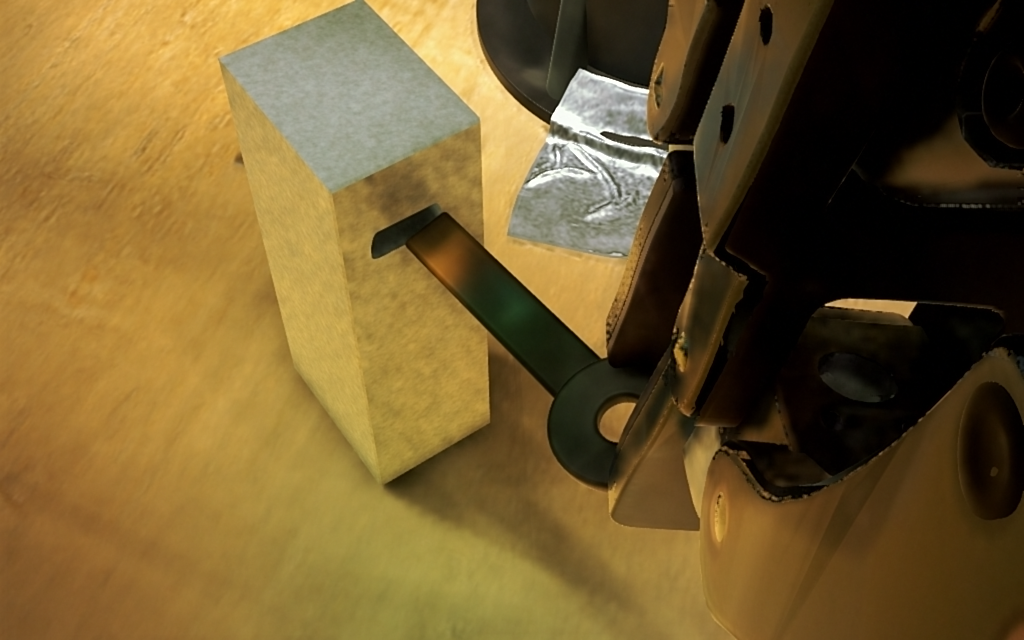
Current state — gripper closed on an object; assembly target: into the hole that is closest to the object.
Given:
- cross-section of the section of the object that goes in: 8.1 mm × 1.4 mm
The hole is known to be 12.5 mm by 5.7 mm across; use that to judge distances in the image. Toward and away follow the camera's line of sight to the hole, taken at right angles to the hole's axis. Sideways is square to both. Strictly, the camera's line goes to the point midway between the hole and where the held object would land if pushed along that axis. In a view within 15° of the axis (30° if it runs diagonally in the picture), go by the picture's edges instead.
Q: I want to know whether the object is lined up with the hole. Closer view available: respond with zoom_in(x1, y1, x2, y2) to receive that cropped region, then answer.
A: zoom_in(300, 90, 580, 370)
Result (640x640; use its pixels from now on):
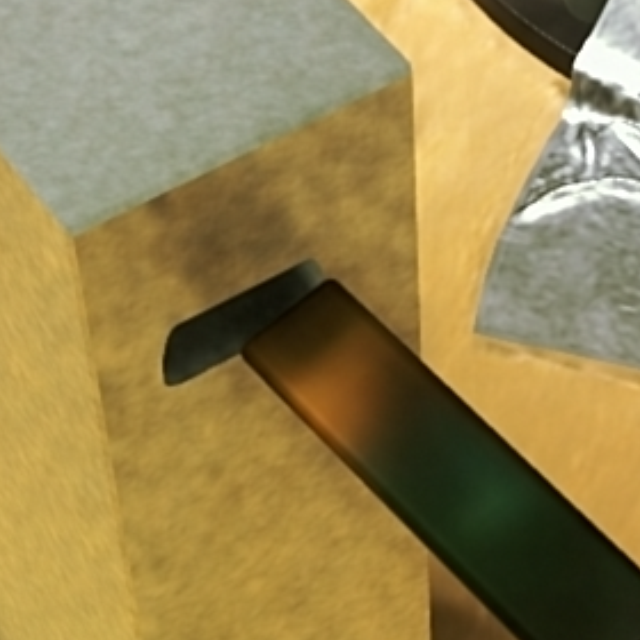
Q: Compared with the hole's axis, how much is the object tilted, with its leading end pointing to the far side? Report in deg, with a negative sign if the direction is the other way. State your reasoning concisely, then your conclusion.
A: If it were straight, the object would be seen about 54° from end-on
It's seen about 51° from end-on
Its back end leans 54 - 51 = 3° to the near side, so its leading end points to the far side
Final answer: 3
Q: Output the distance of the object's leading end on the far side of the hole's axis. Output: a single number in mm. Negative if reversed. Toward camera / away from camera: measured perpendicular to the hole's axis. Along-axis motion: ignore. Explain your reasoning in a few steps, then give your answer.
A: Leading end at (283, 312), hole at (244, 321)
Gap along the axis ≈ 2.0 mm
Pushed straight in, it lands at (266, 293)
Its miss has a component of 7.2 px to the near side
Scale that way ≈ 9.26 px/mm
Offset = 7.2 / 9.26 = 0.8 mm
Final answer: -0.8
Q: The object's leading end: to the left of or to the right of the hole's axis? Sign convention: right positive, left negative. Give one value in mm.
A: 2.3
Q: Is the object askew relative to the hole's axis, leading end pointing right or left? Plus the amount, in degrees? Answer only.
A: 4° left
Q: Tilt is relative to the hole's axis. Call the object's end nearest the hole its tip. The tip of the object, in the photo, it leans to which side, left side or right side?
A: left
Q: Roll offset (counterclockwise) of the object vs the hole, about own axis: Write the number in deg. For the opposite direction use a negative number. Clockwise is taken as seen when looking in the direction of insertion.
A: 15
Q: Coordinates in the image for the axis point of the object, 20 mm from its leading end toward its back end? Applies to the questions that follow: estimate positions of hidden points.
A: (469, 491)
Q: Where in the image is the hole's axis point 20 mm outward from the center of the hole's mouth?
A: (417, 522)
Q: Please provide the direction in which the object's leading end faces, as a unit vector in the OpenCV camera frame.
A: [-0.60, -0.58, 0.55]
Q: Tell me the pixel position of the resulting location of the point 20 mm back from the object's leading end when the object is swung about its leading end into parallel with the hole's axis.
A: (460, 514)
